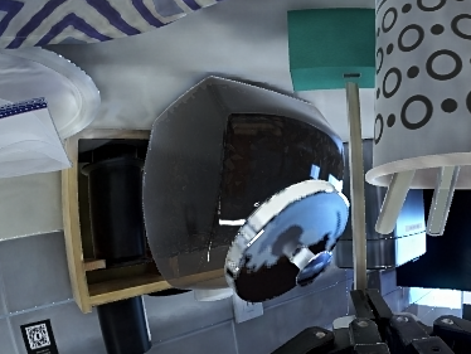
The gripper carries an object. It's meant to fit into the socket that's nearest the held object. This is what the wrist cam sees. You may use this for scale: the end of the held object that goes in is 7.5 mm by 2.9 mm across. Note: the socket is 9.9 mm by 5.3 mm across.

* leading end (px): (351, 83)
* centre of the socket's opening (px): (351, 75)
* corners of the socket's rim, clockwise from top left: (343, 73), (360, 73), (359, 77), (343, 77)
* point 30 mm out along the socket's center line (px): (356, 121)
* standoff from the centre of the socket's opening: 6.9 mm
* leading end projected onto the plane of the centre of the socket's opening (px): (350, 73)

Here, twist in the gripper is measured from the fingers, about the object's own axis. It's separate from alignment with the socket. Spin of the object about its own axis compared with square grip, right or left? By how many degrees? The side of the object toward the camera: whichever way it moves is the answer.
Can't tell exactly from this view: somewhere between 16° left and 29° right. A closer look or another angle would help.

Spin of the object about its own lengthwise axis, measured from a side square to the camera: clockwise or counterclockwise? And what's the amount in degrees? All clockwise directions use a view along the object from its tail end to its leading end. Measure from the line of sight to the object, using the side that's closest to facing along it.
Unclear from this view: probably between 42° clockwise and 3° counterclockwise. A closer look or another angle would help.

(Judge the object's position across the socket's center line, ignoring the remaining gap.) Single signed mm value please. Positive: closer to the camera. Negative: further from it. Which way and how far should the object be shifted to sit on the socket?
-3.1

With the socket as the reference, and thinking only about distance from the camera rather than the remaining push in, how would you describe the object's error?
Closer to the camera than the target

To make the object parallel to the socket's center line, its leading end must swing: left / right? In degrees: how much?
1° left

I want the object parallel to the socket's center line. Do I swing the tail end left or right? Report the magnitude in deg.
1° right

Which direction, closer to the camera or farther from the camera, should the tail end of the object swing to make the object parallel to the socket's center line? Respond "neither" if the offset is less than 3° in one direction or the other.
neither

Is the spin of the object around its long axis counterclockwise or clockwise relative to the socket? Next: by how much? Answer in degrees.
Hard to tell from this view: probably between 37° clockwise and 8° counterclockwise. I'd look again from closer, or from another side.
